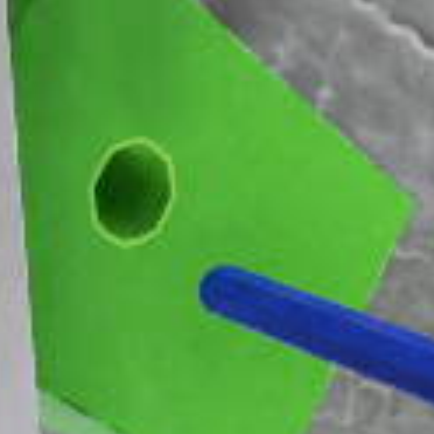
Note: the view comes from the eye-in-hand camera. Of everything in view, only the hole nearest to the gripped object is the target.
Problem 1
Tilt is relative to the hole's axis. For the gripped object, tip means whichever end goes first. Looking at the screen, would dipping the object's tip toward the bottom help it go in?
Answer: Yes
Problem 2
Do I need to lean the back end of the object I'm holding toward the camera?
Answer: No.
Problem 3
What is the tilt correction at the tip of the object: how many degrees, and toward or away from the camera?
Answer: 8° toward the camera
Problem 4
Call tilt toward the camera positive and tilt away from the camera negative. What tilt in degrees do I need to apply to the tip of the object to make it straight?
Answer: +8°
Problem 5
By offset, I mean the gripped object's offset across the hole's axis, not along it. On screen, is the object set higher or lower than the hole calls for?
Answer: lower
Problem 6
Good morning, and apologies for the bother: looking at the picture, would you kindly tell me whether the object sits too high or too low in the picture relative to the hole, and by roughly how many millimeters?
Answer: Too low, by 6.8 mm
